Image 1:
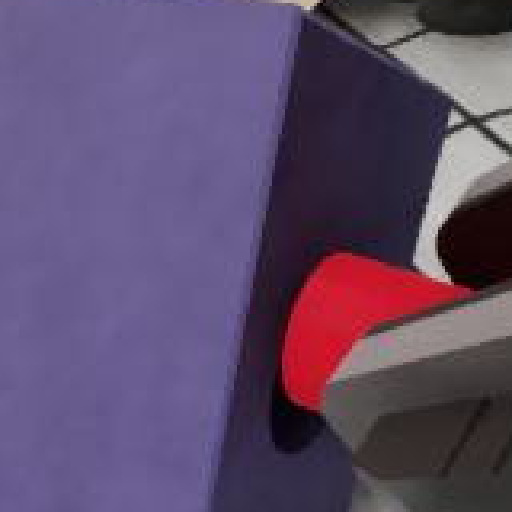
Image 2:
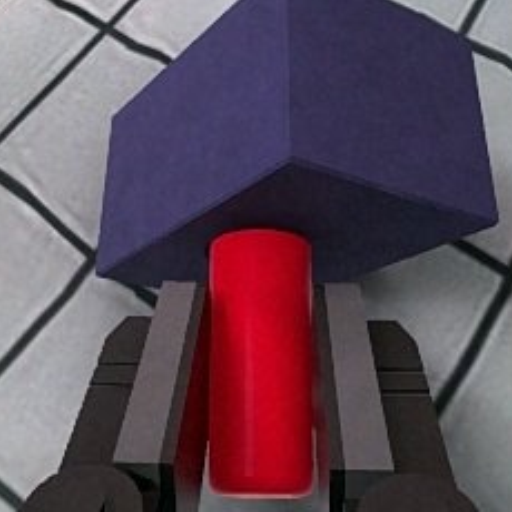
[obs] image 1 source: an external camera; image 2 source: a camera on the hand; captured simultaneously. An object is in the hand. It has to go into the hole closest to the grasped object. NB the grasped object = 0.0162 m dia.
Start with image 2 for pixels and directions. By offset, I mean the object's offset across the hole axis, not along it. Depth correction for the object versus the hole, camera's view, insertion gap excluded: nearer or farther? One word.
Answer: farther
